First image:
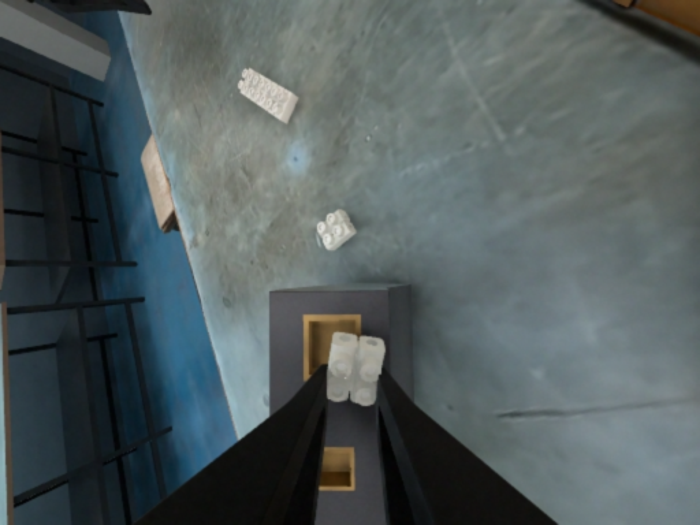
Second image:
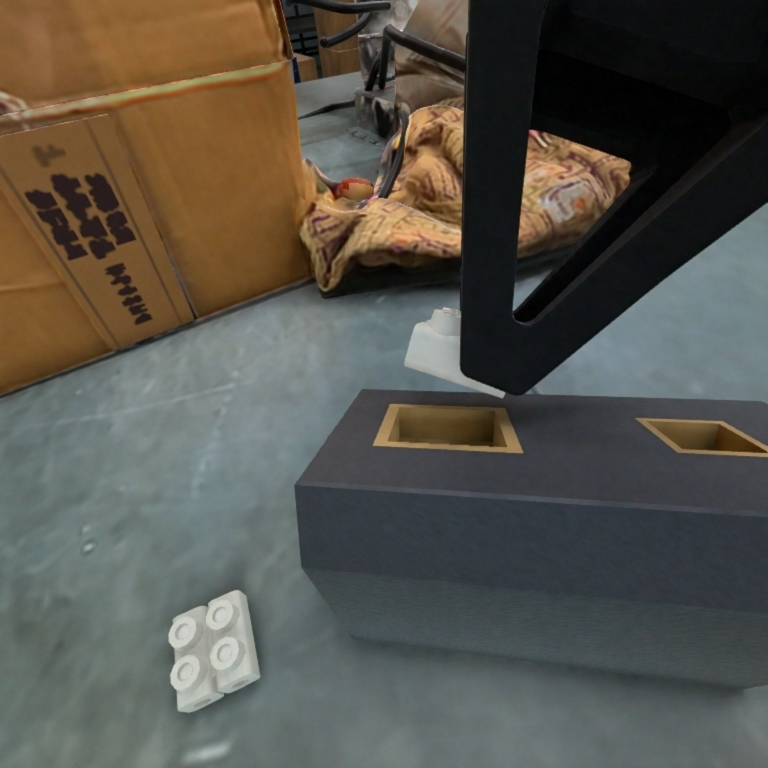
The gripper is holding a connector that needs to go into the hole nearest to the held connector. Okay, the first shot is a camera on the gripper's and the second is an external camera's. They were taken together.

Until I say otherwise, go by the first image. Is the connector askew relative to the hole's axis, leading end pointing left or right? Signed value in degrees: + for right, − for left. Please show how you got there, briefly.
Leading end at [353, 360]
10 mm back along its center line: [353, 375]
If it were straight, that would be at [353, 368]
The difference has a component of 1.6 px right
At about 2.6 px/mm, that's 1.6 / 2.6 = 0.6 mm
Its rear end leans asin(0.6 / 10) = 3° that way, so its leading end points left
Answer: -3

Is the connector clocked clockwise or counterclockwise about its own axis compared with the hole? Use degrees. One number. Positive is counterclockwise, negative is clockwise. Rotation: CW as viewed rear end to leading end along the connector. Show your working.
Across its leading end, its midline runs from [330, 356] to [377, 363]
Matched to the hole, that would run from [329, 360] to [377, 359]
So it's rolled about 10° clockwise
Answer: -10

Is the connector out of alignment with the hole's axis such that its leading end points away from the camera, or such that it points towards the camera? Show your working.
If it were straight, the connector would be seen about 18° from end-on
It's seen about 33° from end-on
Its rear end leans 33 - 18 = 15° away from the camera, so its leading end points towards the camera
Answer: Towards

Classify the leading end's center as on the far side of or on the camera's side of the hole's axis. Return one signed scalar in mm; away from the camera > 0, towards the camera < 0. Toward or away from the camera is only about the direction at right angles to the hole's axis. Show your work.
The first image: leading end at [353, 360], hole at [332, 347]
The second image: leading end at [457, 374], hole at [446, 424]
Let g be the gap along the axis, d the offset away from the first image's camera, and s the offset to the right in the first image
s ≈ 10.4 mm
In the first image it looks 1.7 mm out along the axis: 0.29 g + 0.95 d - 0.14 s = 1.7
In the second image it looks 12.6 mm out along the axis: 0.93 g - 0.07 d + 0.36 s = 12.6
Solving: g = 9.6 mm, d = 0.4 mm
Answer: 0.4
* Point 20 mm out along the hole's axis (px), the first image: [327, 362]
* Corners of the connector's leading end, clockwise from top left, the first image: [333, 331], [382, 338], [372, 387], [326, 380]
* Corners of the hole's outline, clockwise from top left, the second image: [399, 407], [495, 410], [507, 447], [387, 441]
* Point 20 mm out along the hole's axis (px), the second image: [448, 340]
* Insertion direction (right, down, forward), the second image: [0.01, 0.96, 0.28]
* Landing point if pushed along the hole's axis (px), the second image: [456, 410]
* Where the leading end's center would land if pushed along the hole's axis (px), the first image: [354, 353]
